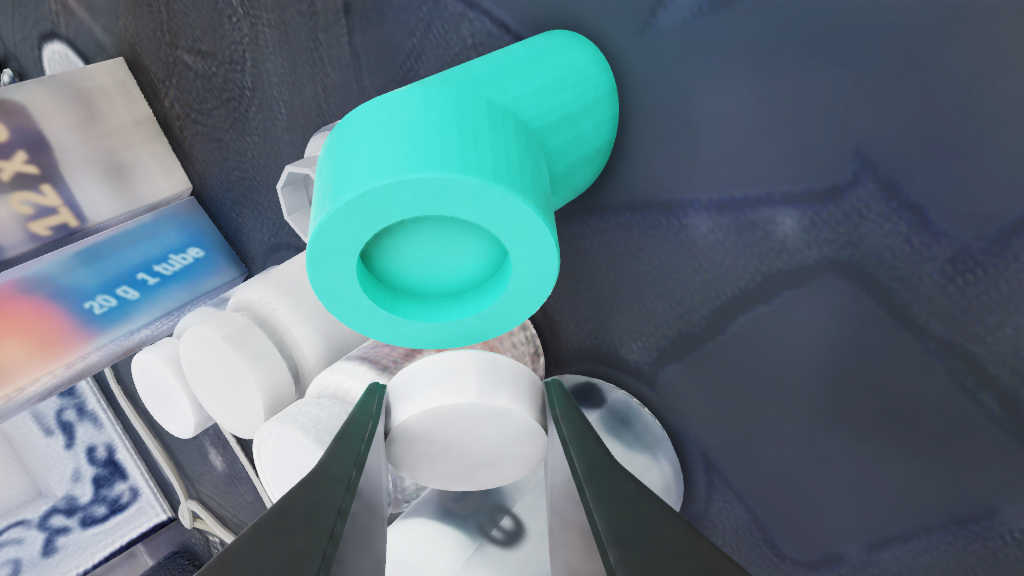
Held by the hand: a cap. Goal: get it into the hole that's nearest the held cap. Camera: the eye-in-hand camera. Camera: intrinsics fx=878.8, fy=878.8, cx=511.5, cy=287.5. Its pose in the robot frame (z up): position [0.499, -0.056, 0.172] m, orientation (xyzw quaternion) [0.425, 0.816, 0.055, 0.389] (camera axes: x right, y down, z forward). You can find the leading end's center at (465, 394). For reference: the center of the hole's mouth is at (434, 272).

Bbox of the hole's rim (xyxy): [356, 214, 511, 322]
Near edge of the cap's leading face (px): (464, 343)
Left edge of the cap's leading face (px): (383, 396)
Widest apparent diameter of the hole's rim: 155 px
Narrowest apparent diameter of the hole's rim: 107 px
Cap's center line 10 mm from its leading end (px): (466, 445)
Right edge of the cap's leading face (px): (545, 392)
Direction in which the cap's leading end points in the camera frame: [-0.05, -0.74, 0.67]
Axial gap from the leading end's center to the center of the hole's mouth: 30 mm
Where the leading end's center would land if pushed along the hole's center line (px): (459, 265)
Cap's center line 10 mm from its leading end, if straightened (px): (467, 445)
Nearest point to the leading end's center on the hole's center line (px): (436, 401)

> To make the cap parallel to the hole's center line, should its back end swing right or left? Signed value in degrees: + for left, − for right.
-1

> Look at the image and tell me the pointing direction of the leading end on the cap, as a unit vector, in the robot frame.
[-0.01, -0.67, -0.74]

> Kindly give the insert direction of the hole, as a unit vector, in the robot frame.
[0.00, -0.68, -0.73]

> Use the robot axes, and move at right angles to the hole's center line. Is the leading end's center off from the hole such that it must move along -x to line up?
No

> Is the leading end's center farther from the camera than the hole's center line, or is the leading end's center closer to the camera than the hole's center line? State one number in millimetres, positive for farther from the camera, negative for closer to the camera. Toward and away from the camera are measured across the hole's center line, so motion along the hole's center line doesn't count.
-2

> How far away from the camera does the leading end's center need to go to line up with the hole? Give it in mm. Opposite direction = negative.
2

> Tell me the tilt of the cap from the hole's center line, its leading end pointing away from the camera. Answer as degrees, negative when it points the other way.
0

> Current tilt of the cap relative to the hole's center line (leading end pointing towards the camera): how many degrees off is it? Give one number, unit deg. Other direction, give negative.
0

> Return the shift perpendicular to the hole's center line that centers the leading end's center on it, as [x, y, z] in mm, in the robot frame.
[3.1, -2.9, 2.7]

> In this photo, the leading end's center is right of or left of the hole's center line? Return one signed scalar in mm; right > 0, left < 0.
5

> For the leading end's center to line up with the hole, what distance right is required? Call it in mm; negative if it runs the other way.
-5
